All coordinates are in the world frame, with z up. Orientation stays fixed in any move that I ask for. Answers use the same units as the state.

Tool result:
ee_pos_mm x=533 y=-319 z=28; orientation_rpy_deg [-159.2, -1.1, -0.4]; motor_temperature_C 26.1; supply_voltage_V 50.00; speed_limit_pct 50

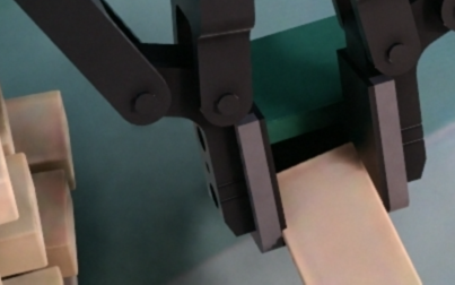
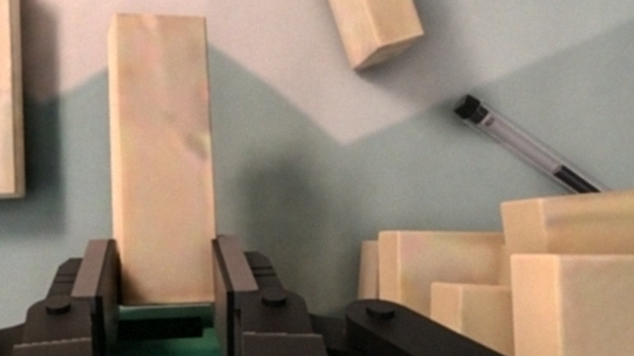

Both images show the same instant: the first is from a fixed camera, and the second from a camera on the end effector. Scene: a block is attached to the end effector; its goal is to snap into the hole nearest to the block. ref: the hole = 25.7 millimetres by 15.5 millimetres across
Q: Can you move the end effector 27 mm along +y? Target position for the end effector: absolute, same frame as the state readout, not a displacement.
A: x=533 y=-292 z=28
